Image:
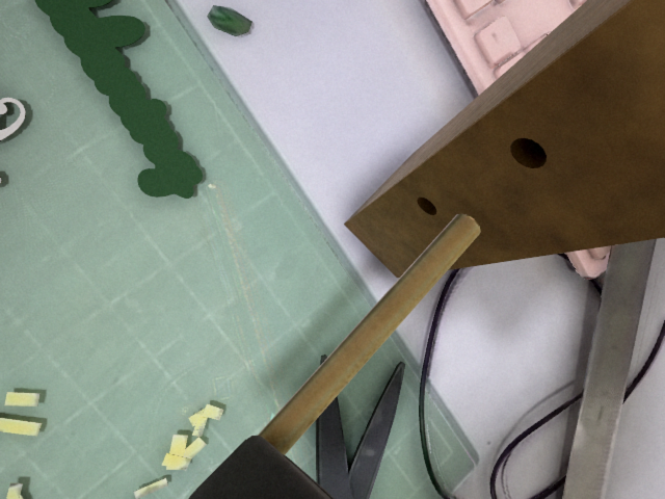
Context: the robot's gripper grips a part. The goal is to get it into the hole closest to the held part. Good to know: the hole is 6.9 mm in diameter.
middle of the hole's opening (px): (527, 153)
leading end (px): (469, 222)
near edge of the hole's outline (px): (537, 142)
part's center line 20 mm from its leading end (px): (398, 302)
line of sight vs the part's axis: 65°
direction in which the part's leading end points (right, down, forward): [0.68, -0.71, 0.16]
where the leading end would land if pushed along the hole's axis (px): (519, 164)
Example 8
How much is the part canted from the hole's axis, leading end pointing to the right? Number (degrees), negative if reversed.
1
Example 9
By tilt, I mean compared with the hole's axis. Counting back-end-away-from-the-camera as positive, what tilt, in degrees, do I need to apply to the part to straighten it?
-4 degrees
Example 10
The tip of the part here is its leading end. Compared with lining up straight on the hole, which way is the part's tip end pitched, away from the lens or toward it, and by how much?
Toward the lens, 4°
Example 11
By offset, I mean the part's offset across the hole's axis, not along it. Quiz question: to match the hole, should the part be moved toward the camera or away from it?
Toward it
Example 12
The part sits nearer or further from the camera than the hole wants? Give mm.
Further, 3.7 mm.
